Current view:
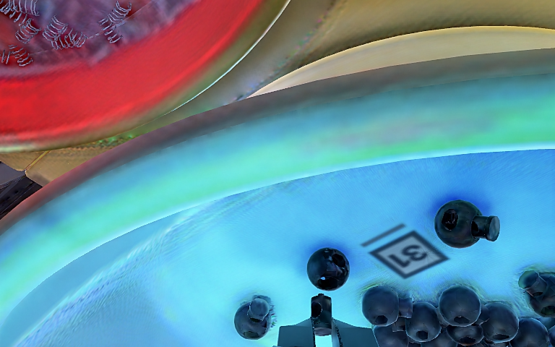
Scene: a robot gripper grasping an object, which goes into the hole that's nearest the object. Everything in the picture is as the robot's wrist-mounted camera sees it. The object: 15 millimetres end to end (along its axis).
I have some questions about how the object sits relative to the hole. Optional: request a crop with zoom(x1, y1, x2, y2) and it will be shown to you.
zoom(280, 247, 380, 347)
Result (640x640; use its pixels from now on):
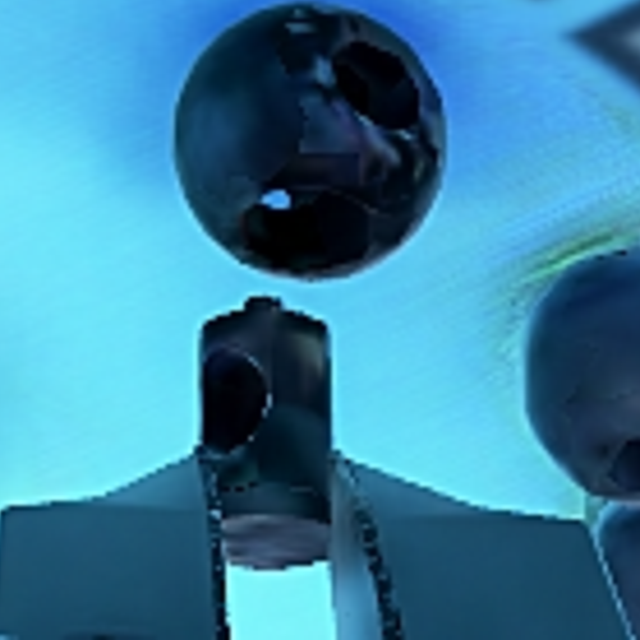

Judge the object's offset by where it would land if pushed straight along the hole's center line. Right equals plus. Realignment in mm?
3 mm

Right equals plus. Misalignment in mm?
-3 mm
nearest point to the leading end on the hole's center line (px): (306, 331)
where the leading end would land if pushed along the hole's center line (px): (265, 201)
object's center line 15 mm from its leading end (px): (267, 537)
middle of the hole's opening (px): (307, 230)

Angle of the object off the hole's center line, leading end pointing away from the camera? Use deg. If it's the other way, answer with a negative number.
-9
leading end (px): (263, 302)

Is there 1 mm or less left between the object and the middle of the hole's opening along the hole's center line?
no

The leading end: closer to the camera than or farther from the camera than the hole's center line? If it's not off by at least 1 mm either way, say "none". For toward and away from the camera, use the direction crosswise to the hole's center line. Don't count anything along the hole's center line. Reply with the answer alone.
closer

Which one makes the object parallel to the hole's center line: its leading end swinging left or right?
right

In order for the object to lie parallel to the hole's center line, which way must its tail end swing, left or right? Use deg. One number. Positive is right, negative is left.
-2
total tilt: 9°
